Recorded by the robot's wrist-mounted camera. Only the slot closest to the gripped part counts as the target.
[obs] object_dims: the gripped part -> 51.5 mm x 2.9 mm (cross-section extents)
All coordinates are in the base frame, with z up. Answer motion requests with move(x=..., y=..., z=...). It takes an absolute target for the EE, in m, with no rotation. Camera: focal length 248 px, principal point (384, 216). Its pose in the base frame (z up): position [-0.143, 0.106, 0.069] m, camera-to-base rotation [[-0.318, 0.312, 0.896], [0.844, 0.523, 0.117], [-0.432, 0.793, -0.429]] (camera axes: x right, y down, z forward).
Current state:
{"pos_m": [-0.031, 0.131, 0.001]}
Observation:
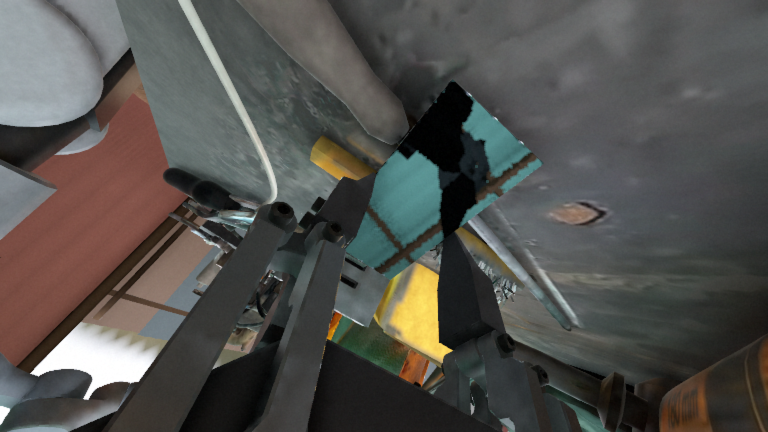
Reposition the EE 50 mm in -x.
move(x=-0.081, y=0.131, z=0.001)
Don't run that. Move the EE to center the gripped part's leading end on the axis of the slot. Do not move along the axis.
move(x=-0.031, y=0.128, z=0.000)
